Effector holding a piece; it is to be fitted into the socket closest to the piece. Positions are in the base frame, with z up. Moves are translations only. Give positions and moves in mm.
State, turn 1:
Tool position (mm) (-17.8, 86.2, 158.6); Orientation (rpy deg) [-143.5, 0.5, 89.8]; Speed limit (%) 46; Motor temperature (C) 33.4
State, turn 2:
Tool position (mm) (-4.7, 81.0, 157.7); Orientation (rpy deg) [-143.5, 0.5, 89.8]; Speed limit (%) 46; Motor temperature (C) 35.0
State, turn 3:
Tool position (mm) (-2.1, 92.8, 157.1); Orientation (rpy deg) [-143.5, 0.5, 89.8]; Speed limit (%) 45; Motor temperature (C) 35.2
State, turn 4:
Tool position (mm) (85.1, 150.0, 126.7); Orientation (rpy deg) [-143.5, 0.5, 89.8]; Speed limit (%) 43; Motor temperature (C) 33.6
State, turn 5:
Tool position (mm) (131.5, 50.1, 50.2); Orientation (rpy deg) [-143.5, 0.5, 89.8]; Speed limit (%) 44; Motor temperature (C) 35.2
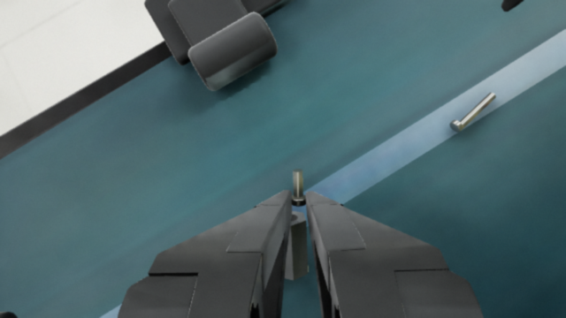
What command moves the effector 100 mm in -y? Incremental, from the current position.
(0.0, -100.0, 0.0)

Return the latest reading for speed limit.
44%
